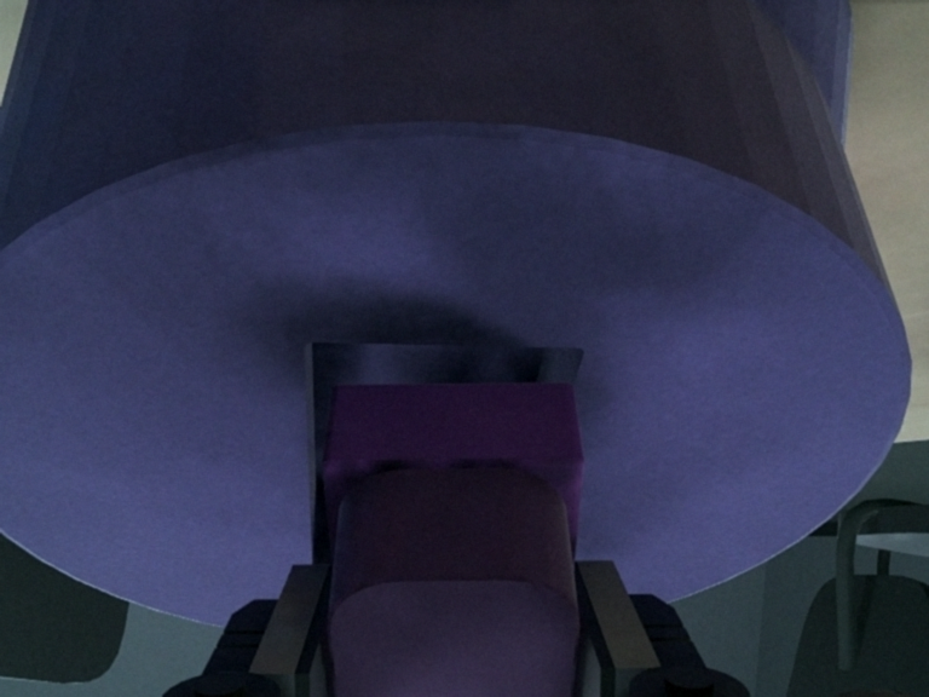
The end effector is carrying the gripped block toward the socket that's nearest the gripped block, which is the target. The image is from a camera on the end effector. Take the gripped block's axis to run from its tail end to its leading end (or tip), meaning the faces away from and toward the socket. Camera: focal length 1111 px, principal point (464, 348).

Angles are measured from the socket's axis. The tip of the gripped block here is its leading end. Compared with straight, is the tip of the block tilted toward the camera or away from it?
The tip is tilted 17° away from the camera.

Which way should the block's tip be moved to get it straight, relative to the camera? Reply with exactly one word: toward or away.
toward

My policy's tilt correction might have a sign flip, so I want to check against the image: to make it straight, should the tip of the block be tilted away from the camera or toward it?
The tip should be tilted toward the camera.

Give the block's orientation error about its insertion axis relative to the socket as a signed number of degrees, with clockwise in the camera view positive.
-5°

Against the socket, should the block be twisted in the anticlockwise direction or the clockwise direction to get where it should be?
clockwise

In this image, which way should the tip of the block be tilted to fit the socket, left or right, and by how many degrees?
Left, 2 degrees

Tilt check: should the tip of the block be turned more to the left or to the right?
left

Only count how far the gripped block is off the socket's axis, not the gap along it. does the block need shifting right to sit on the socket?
no

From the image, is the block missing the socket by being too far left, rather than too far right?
No

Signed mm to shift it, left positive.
3 mm
